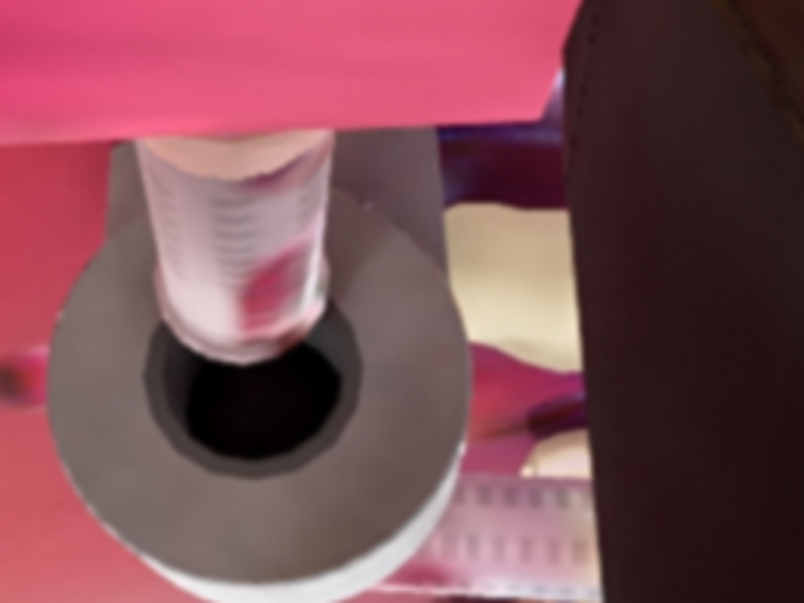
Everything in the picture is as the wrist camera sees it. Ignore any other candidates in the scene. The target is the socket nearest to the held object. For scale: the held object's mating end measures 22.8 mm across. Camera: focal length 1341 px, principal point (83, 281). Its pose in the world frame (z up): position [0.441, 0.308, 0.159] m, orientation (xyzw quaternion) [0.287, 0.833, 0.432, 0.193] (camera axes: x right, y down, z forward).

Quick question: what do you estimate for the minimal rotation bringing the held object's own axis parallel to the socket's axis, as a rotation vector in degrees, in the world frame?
[0, 1, 5]
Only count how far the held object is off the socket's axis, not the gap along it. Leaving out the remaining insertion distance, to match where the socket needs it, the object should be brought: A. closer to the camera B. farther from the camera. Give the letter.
A
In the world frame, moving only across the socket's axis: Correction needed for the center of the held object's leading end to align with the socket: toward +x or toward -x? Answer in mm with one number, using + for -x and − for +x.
-0.7
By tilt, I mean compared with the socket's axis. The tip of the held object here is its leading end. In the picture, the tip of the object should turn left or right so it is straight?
right
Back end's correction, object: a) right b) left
b
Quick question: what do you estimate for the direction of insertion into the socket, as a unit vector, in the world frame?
[0.46, 0.85, -0.25]
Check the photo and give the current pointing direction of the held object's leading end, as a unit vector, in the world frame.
[0.54, 0.81, -0.25]
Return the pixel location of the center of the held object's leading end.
(241, 283)
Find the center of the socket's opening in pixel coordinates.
(251, 371)
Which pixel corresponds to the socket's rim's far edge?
(222, 290)
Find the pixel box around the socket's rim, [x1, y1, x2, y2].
[163, 286, 342, 459]
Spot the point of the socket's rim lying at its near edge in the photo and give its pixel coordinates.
(281, 456)
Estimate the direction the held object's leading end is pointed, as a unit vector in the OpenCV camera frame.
[0.13, 0.34, 0.93]
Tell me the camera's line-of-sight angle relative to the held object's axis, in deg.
20
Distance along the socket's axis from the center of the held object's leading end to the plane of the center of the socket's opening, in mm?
2.1 mm
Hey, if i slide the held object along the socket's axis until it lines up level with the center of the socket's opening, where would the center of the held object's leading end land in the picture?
(243, 288)
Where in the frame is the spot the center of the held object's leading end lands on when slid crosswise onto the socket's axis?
(249, 367)
